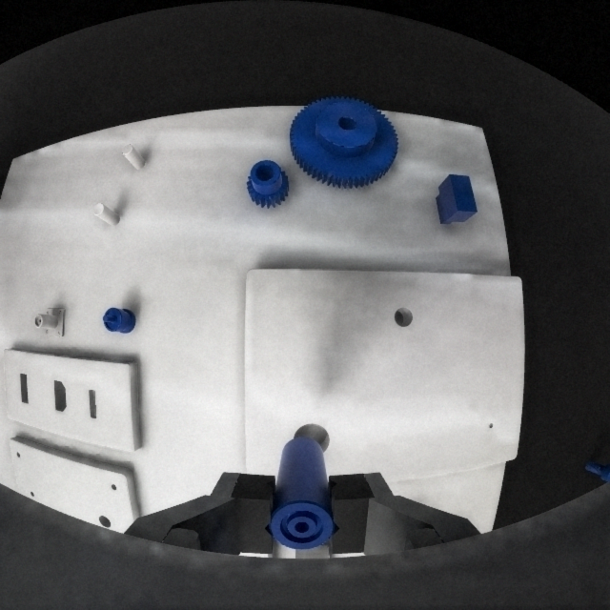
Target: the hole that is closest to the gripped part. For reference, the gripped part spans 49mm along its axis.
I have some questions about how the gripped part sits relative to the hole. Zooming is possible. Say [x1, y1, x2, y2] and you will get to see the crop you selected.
[220, 390, 390, 560]
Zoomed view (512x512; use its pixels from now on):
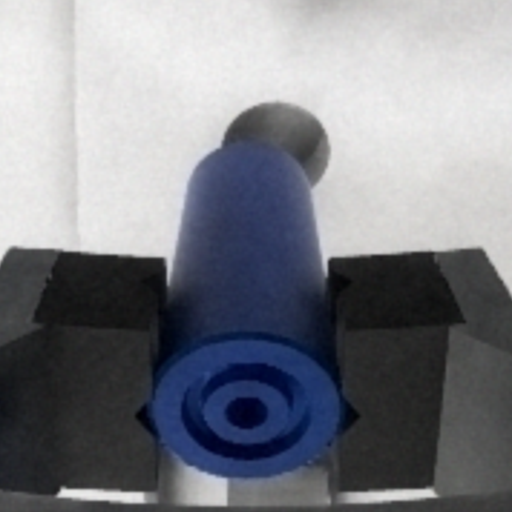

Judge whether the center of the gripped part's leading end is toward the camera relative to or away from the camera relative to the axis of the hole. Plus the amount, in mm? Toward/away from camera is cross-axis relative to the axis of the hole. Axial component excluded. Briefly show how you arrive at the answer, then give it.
Leading end at (248, 197), hole at (275, 152)
Gap along the axis ≈ 26.4 mm
Pushed straight in, it lands at (248, 137)
Its miss has a component of 16.3 px toward the camera
Scale that way ≈ 5.92 px/mm
Offset = 16.3 / 5.92 = 2.8 mm
Answer: 2.8 mm toward
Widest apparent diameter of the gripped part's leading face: 125 px
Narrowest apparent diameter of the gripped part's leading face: 110 px
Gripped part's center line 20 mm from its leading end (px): (248, 263)
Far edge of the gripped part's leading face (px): (251, 251)
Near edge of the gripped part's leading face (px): (245, 140)
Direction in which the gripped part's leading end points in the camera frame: [0.00, 0.09, 1.00]
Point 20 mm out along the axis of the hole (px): (280, 197)
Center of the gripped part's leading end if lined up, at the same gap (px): (282, 214)
